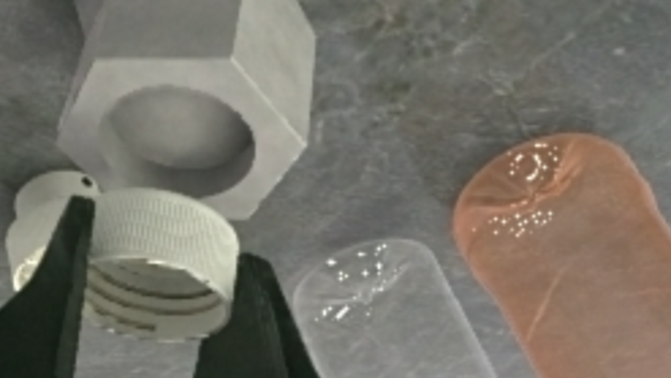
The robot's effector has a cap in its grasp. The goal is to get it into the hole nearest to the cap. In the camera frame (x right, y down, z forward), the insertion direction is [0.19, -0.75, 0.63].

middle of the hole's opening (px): (175, 145)
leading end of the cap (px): (156, 232)
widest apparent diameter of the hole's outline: 159 px
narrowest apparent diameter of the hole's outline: 111 px
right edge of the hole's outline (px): (253, 161)
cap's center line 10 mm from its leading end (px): (147, 281)
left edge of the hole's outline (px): (97, 129)
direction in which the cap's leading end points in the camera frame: [0.18, -0.83, 0.53]
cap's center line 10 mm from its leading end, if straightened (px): (147, 277)
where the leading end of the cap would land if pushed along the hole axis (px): (174, 145)
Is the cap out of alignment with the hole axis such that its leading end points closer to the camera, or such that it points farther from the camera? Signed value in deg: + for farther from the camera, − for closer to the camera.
-7
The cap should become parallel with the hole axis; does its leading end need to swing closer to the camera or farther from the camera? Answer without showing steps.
farther
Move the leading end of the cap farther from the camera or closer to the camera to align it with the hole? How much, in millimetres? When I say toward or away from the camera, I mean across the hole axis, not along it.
0.0 mm
